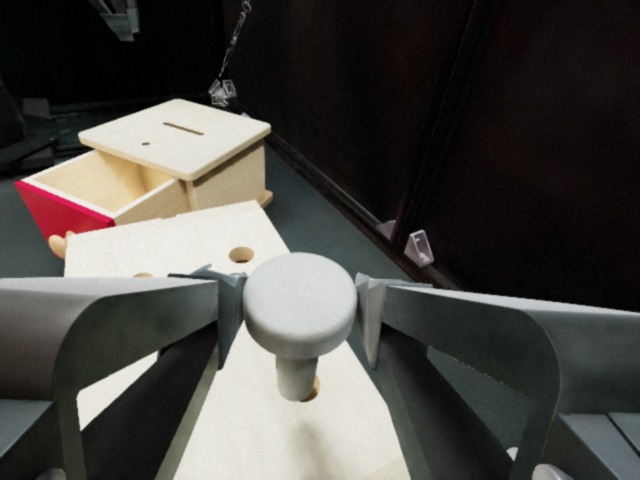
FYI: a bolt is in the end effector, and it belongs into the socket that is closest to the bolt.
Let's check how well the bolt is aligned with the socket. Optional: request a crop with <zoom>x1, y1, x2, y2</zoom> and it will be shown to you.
<zoom>200, 230, 450, 480</zoom>
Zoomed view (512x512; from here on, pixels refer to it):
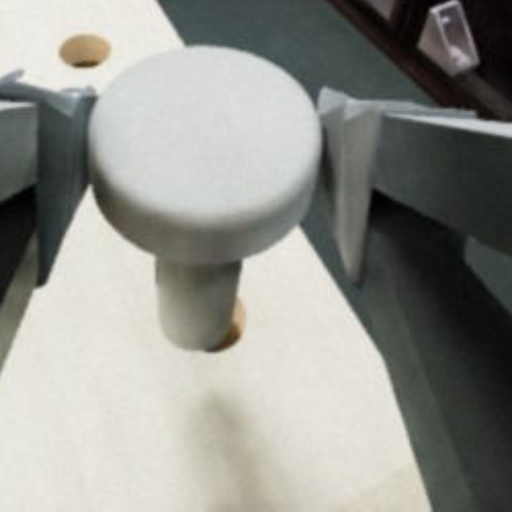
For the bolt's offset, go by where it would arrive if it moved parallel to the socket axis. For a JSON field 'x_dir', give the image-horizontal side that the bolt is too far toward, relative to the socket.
left
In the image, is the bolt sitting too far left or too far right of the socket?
Left
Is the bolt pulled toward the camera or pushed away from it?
pulled
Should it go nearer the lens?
No
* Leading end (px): [195, 314]
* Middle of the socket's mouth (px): [211, 317]
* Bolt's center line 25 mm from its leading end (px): [200, 240]
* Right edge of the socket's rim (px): [246, 320]
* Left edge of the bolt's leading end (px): [158, 311]
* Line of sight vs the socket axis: 27°
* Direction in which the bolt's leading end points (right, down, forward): [-0.08, 0.77, 0.63]
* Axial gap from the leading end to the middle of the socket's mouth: 21 mm
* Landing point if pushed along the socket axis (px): [191, 363]
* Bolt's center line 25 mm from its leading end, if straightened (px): [202, 242]
